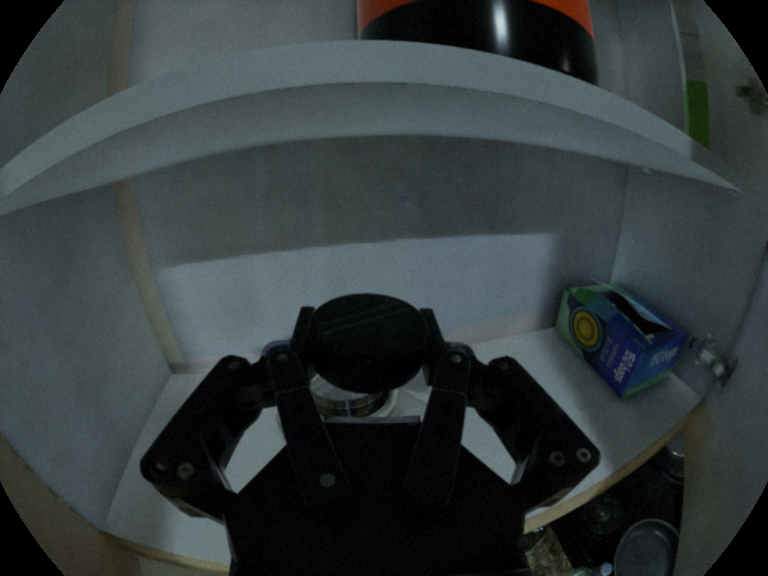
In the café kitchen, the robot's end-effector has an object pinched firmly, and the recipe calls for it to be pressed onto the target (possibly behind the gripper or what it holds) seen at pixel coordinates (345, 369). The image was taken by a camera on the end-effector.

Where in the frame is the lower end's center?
(367, 353)
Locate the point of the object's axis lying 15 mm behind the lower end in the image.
(367, 328)
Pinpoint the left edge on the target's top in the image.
(300, 373)
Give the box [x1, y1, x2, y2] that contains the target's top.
[300, 343, 391, 402]
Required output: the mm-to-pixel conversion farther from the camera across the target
1.2
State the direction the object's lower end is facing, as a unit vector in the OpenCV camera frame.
[-0.05, 0.89, 0.46]
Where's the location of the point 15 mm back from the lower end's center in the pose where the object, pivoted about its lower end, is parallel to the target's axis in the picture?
(365, 327)
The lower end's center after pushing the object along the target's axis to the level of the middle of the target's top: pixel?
(369, 375)
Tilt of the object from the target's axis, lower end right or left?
left
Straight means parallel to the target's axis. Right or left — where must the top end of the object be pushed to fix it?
It must be pushed to the left.
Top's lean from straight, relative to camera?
3° toward the camera.
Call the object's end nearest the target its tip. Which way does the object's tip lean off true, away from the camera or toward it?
Away
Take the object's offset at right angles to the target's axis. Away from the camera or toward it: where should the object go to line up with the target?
Away from it
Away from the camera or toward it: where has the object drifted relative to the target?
Toward it
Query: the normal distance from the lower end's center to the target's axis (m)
0.0137 m
